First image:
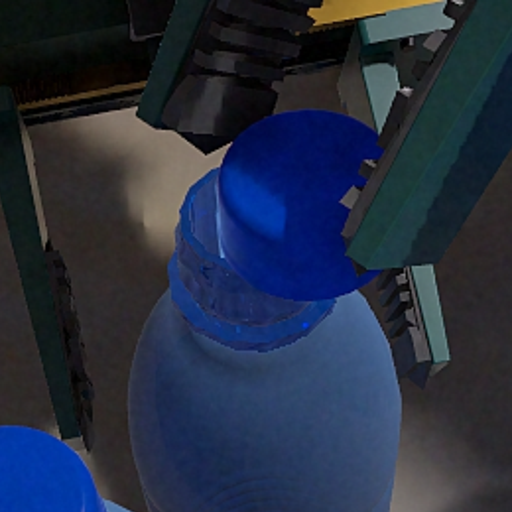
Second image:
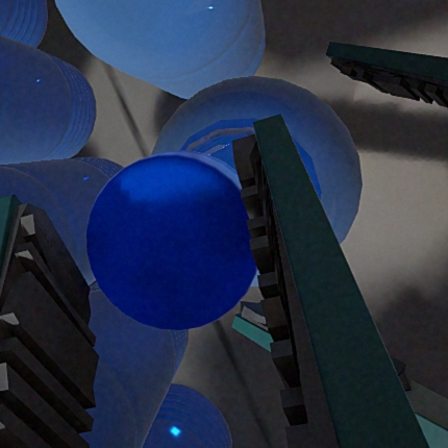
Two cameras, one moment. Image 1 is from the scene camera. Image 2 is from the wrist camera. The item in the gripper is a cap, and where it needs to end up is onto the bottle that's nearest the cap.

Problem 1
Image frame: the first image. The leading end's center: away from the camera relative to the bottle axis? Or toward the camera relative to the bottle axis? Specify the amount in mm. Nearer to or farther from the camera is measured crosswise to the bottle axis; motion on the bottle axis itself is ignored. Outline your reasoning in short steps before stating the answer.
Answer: Leading end at (308, 228), bottle at (251, 213)
Gap along the axis ≈ 1.9 mm
Pushed straight on, it lands at (308, 236)
Its miss has a component of 24.8 px toward the camera
Scale that way ≈ 4.69 px/mm
Offset = 24.8 / 4.69 = 5.3 mm
So: Toward, 5.3 mm
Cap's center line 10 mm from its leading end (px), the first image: (308, 187)
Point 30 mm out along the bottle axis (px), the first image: (242, 78)
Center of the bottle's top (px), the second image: (234, 201)
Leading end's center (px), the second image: (181, 231)
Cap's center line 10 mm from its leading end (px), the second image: (171, 240)
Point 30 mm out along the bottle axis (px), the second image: (217, 224)
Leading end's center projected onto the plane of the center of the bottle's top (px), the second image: (183, 229)
